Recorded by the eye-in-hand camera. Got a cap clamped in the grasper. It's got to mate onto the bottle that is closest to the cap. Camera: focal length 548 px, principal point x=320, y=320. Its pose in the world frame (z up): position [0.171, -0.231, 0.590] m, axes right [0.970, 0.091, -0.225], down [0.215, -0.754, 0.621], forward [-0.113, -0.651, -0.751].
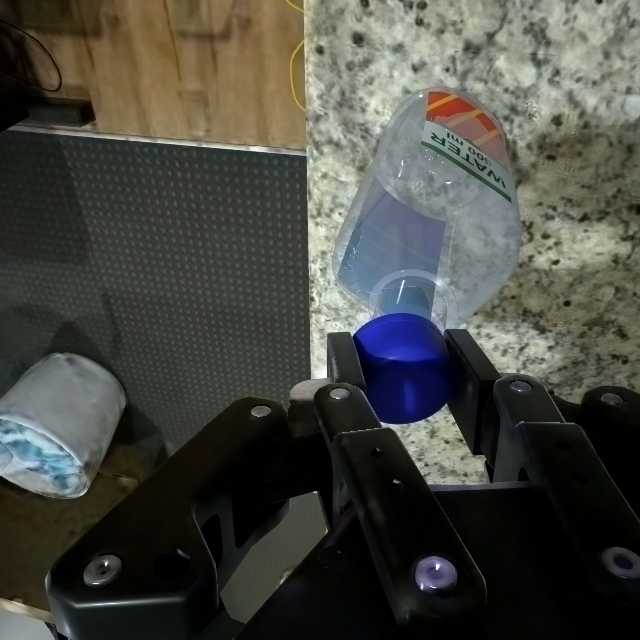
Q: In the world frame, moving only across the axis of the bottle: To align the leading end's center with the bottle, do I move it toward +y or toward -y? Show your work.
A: Move to the right ≈ 2.4 mm, along [1.00, 0.06, 0.00]
Move away from the viewer ≈ 2.4 mm, along [0.06, -1.00, 0.00]
y: 2.4 × 0.06 + 2.4 × -1.0 = -2.3 mm
=> -y

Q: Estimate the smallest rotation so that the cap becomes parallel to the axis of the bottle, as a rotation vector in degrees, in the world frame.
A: [5, -15, 0]

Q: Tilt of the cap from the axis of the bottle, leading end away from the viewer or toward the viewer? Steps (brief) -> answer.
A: Leading end at x=395, y=351
10 mm back along its center line: x=400, y=373
If it were straight, that would be at x=391, y=374
The difference has a component of 1.6 px toward the viewer
At about 2.38 px/mm, that's 1.6 / 2.38 = 0.7 mm
Its rear end leans asin(0.7 / 10) = 4° that way, so its leading end points away from the viewer
=> away

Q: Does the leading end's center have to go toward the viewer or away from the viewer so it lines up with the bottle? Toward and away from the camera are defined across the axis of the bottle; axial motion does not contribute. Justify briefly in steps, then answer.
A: Leading end at x=395, y=351, bottle at x=406, y=334
Gap along the axis ≈ 12.2 mm
Pushed straight on, it lands at x=399, y=327
Its miss has a component of 5.6 px toward the viewer
Scale that way ≈ 2.31 px/mm
Offset = 5.6 / 2.31 = 2.4 mm
=> away

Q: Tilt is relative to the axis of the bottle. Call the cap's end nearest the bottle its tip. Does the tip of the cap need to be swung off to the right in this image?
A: Yes.

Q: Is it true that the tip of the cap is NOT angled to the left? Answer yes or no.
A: no

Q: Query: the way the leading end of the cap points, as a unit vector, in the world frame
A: [-0.26, -0.08, -0.96]

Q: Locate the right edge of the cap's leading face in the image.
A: x=443, y=352

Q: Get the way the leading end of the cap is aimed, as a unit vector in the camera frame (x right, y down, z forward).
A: [-0.04, -0.59, 0.80]

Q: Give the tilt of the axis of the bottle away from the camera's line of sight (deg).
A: 40°

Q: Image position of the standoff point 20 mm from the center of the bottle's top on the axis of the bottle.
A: x=399, y=376
